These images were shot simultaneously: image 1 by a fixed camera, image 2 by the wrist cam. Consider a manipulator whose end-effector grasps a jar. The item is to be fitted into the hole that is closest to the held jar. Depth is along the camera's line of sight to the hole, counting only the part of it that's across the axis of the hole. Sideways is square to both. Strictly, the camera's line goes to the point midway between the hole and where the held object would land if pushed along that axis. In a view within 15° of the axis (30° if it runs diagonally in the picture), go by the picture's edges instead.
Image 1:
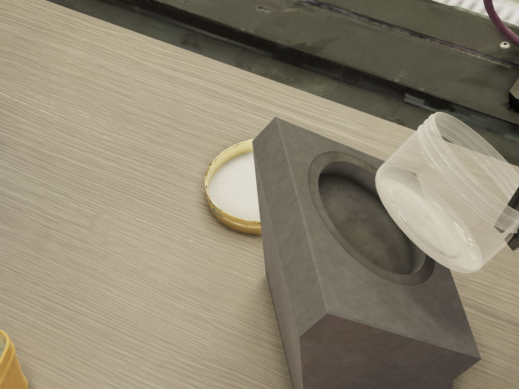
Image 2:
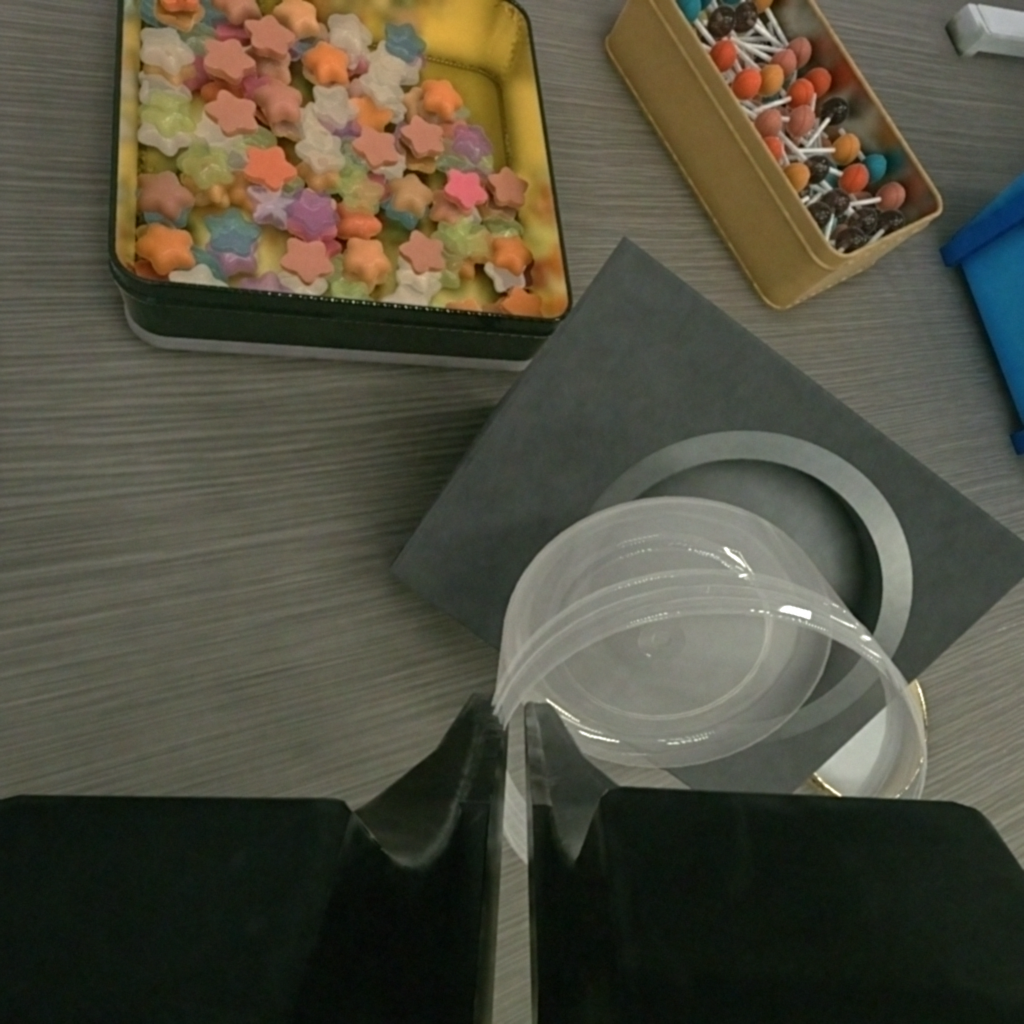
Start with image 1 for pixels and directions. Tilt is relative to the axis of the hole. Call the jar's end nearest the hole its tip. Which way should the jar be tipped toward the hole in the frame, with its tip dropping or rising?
rising

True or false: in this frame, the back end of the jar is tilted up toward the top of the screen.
True

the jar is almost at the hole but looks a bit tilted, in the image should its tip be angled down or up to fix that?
its tip should be angled up.

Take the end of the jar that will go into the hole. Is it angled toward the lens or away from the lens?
Toward the lens

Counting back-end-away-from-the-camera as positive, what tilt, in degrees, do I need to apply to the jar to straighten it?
-10.3 degrees

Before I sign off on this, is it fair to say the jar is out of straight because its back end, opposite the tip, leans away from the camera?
Yes

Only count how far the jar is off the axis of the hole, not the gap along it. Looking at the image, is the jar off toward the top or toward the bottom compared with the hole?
It's off toward the bottom of the image.

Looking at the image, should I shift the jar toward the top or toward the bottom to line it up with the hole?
Shift it toward the top of the image.

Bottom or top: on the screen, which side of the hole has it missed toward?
bottom
